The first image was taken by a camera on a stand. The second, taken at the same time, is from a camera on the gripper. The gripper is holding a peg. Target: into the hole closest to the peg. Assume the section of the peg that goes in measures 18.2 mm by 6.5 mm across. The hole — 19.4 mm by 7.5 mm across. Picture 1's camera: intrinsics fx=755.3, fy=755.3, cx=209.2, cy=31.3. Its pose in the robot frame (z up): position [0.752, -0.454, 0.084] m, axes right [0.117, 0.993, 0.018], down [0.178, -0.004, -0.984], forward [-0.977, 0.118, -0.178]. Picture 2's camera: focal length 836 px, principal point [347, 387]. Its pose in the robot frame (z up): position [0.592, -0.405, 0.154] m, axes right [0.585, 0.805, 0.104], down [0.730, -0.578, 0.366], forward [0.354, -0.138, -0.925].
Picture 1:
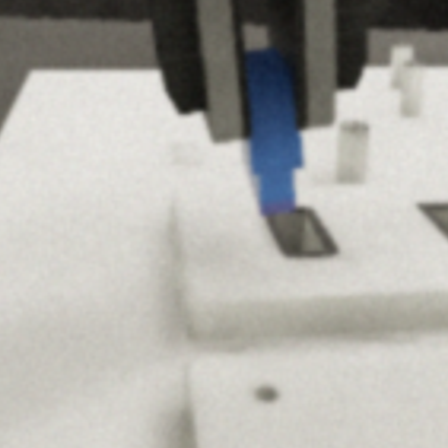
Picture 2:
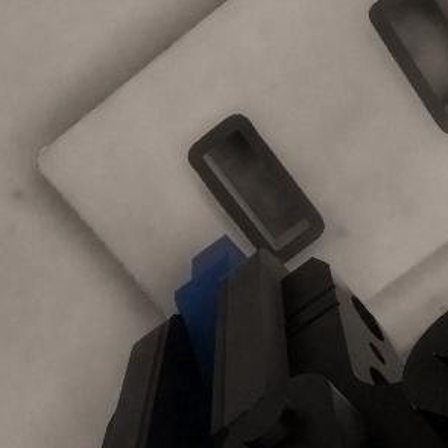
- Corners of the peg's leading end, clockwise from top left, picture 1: [242, 161], [273, 156], [295, 210], [261, 216]
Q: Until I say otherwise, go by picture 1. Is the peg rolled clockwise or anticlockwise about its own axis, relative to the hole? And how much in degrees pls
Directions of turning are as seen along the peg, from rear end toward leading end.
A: 1° anticlockwise
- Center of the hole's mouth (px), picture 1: [298, 230]
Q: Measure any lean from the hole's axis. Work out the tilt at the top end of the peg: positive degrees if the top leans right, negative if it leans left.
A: -4°
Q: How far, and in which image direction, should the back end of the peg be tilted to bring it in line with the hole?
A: 4° to the right
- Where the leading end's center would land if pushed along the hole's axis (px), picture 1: [265, 250]
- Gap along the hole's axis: 14 mm
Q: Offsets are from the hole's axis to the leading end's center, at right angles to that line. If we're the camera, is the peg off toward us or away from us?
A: toward us
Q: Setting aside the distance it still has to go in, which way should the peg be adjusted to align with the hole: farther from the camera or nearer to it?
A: Farther
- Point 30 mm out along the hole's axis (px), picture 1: [304, 90]
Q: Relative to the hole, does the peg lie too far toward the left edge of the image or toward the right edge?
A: It lies too far toward the left edge.
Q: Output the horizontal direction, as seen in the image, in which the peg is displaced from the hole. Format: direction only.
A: left
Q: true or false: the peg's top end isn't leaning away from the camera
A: true
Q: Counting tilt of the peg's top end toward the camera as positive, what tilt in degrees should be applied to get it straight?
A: -15°
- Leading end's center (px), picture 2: [248, 287]
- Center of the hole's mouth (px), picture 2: [257, 192]
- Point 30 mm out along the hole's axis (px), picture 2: [258, 227]
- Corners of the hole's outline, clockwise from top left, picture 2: [200, 157], [238, 127], [312, 226], [276, 253]
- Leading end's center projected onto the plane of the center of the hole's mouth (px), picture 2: [248, 266]
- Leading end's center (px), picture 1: [267, 184]
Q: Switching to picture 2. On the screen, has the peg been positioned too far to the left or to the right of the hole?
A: It has been positioned too far to the left.
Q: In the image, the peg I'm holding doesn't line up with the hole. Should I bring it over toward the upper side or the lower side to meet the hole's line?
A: upper
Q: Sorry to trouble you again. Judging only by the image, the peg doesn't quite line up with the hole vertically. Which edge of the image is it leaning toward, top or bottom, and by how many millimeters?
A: Bottom, 12 mm
